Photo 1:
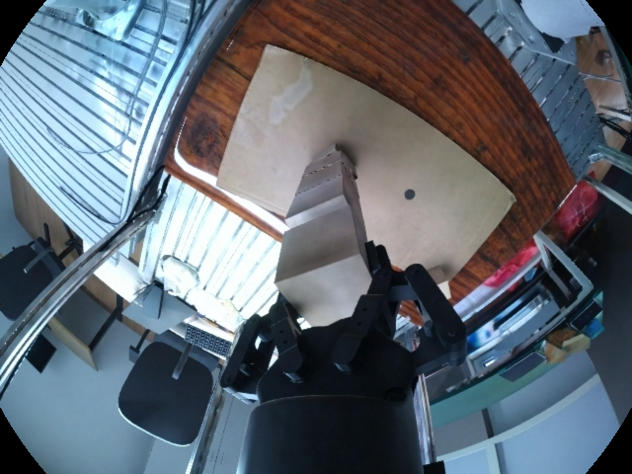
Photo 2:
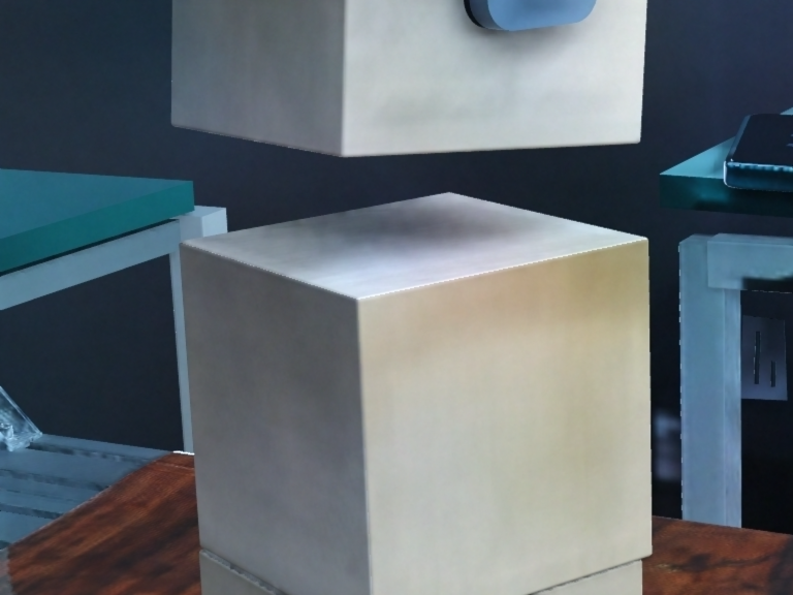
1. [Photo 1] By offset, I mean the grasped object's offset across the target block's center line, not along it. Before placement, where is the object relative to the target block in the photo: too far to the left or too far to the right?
It's too far to the right.

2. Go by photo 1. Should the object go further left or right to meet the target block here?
left

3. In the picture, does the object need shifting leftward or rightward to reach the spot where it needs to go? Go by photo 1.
It needs shifting leftward.

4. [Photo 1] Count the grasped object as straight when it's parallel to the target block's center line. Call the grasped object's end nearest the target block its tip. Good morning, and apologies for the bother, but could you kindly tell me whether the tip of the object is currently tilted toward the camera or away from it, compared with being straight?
Toward

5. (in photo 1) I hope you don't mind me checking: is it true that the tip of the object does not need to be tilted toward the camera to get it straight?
Yes

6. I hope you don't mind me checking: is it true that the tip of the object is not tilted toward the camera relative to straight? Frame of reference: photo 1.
No

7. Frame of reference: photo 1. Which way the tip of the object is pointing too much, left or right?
It points too much to the left.

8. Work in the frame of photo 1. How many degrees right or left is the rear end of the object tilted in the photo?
4° right.
